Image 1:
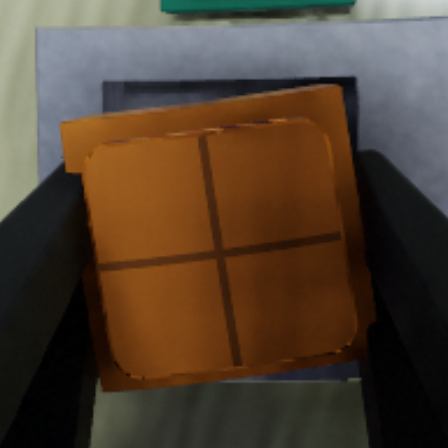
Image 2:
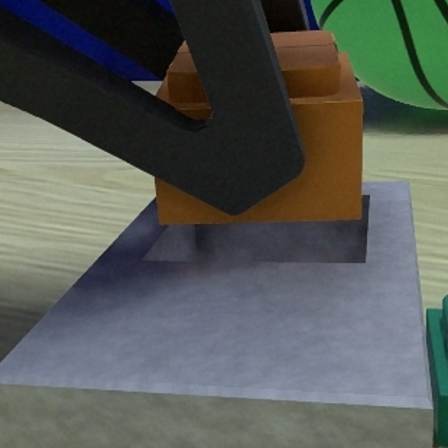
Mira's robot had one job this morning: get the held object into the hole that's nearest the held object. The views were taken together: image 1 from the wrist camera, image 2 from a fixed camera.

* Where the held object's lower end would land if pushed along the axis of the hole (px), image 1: [228, 210]
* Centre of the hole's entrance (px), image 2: [265, 224]

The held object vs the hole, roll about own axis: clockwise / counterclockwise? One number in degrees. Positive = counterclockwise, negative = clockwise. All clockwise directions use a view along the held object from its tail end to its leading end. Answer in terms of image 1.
7

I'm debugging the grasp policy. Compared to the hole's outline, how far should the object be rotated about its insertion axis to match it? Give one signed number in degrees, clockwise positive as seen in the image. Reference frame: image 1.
7°
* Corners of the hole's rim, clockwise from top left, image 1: [101, 80], [357, 75], [364, 327], [110, 326]

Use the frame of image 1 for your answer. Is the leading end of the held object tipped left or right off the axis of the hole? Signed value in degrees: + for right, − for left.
-6

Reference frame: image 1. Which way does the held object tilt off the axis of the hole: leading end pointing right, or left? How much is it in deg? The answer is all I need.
Left, 6 degrees
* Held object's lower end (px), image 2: [261, 184]

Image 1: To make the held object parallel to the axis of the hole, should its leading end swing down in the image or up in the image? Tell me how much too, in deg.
Up, 2 degrees

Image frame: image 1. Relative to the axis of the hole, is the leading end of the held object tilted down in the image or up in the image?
Down
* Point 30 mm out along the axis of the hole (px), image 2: [256, 54]
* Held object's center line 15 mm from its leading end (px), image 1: [220, 239]
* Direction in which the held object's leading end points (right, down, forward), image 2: [0.08, 0.91, 0.41]
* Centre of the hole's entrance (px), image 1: [231, 207]
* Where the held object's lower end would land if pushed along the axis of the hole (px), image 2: [263, 224]
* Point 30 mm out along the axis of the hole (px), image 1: [201, 252]
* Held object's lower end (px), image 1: [222, 220]
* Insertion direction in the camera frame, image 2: [0.08, 0.95, 0.31]
